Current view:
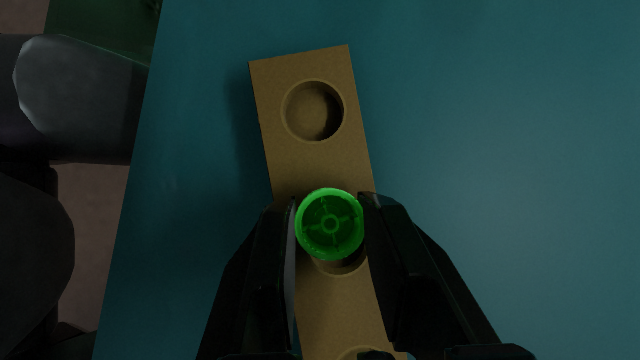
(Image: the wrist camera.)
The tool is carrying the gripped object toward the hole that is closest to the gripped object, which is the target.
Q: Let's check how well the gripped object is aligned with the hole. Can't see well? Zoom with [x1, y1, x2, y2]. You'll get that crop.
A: [240, 120, 420, 300]
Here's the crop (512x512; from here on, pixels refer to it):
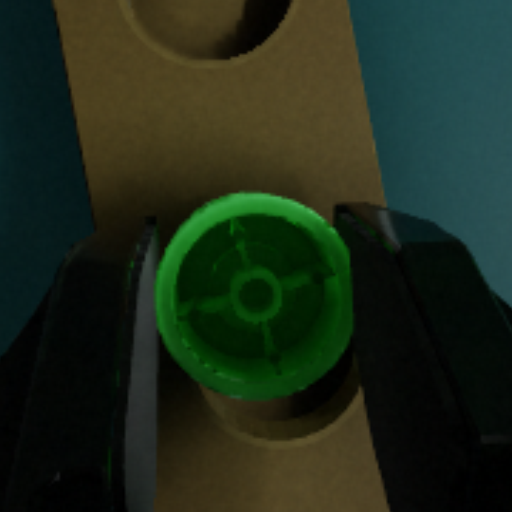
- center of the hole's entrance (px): [280, 352]
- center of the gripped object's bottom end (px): [250, 280]
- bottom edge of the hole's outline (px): [280, 440]
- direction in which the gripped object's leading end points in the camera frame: [-0.03, 0.01, 1.00]

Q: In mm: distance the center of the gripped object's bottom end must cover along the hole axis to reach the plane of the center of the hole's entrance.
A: Can't tell exactly when looking along the axis: probably 3 to 17 mm. A side view would settle it.
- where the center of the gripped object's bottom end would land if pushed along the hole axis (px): [248, 276]
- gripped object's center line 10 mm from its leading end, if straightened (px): [253, 290]

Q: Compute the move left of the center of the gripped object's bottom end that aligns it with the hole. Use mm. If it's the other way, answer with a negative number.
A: -4.9

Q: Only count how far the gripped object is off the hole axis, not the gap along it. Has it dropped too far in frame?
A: No
